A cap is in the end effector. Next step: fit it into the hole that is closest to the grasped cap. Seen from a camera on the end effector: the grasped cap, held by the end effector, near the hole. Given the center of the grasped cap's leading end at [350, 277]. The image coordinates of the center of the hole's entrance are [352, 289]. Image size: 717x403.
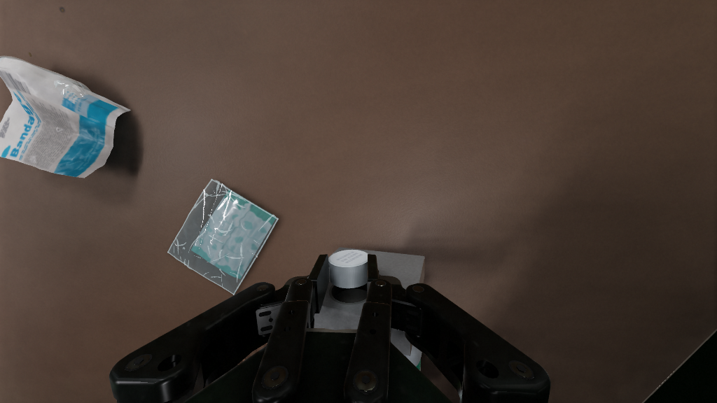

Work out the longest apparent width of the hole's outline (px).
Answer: 41 px
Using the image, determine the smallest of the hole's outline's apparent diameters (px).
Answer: 24 px
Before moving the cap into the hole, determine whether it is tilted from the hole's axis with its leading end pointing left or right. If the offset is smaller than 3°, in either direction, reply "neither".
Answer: neither
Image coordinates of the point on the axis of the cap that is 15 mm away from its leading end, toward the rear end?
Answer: [349, 257]
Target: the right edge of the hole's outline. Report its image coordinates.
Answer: [372, 287]
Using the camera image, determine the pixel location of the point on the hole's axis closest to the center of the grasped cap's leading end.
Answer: [351, 277]
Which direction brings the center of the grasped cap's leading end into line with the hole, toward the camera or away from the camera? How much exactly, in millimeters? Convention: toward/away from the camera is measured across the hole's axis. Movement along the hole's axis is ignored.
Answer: away, 0.2 mm
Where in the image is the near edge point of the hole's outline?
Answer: [353, 302]
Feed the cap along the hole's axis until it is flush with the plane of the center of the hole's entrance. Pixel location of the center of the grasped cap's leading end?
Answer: [351, 289]
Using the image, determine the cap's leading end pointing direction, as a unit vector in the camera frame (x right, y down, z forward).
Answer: [0.04, 0.99, 0.16]
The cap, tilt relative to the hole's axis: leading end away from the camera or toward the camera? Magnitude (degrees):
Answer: toward, 2°
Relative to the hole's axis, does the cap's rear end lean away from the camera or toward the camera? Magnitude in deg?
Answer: away, 2°
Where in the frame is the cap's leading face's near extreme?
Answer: [351, 288]
